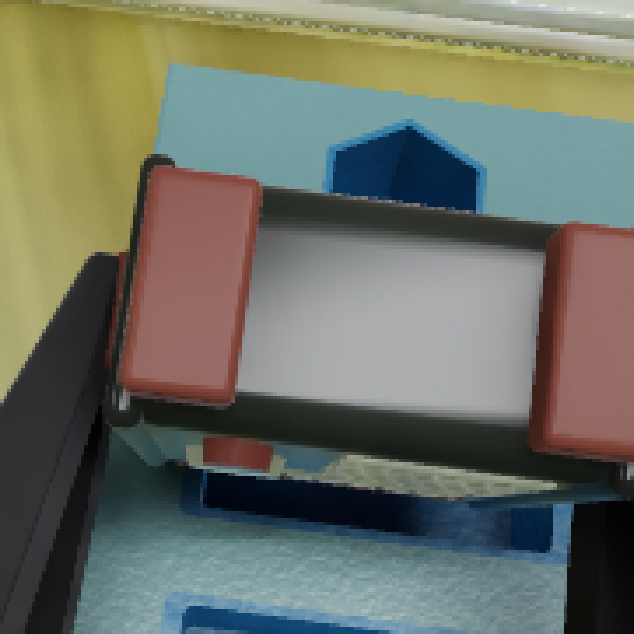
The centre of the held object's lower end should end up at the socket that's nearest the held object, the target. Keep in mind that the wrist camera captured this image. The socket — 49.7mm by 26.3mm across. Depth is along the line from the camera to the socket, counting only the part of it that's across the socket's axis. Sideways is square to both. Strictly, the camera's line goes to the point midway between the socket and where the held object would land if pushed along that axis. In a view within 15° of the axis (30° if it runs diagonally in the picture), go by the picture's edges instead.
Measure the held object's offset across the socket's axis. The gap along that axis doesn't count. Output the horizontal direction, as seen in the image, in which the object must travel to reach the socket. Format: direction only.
right
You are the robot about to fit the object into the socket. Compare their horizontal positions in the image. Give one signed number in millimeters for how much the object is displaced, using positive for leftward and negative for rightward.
+10 mm
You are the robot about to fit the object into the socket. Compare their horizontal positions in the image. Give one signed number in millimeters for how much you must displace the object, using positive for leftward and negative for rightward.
-10 mm
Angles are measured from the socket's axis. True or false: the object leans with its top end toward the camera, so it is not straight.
True
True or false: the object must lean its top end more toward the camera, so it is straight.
False
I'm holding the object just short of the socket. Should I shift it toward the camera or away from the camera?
I should shift it toward the camera.
